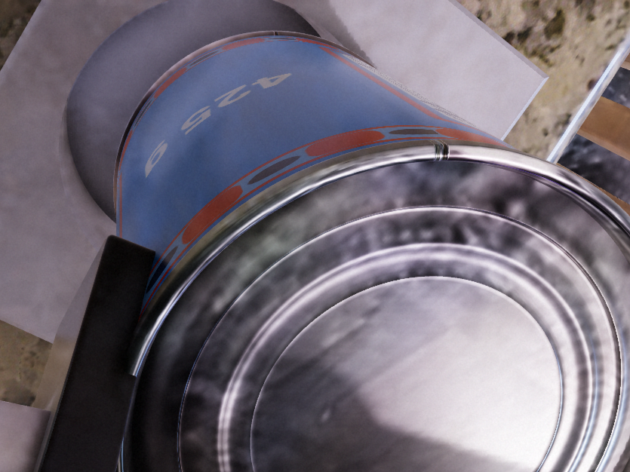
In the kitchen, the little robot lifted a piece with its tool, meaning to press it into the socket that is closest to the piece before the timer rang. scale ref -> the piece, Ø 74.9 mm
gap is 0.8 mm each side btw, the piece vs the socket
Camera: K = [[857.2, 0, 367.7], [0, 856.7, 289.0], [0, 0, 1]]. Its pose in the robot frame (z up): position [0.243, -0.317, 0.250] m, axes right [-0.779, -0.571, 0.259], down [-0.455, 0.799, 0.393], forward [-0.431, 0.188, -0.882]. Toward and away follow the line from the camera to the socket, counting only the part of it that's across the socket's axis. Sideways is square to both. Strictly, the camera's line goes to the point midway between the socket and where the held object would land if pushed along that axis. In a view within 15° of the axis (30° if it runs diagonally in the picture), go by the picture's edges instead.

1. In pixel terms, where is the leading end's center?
(275, 191)

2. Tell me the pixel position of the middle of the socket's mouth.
(228, 160)

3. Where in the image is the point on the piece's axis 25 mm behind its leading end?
(294, 224)

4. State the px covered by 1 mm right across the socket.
4.2

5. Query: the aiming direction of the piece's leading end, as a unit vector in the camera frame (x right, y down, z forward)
[-0.26, -0.38, 0.89]

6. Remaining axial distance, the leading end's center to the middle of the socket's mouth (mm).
5 mm

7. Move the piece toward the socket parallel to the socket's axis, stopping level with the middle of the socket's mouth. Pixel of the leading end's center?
(272, 186)

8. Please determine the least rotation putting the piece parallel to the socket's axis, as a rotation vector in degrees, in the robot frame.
[-1, -1, 0]

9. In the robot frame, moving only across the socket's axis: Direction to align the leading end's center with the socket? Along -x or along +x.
+x

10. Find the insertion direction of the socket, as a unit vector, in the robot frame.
[0.00, 0.00, -1.00]

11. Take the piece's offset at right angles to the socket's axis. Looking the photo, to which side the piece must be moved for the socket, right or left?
Left

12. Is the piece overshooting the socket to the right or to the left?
right

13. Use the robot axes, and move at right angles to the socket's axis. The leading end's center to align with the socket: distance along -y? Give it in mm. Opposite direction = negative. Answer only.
0

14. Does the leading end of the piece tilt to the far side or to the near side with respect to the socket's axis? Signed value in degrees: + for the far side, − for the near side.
1

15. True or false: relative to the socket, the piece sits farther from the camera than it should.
True

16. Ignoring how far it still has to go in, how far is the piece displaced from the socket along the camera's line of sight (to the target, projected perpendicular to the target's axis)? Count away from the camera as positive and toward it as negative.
+11 mm
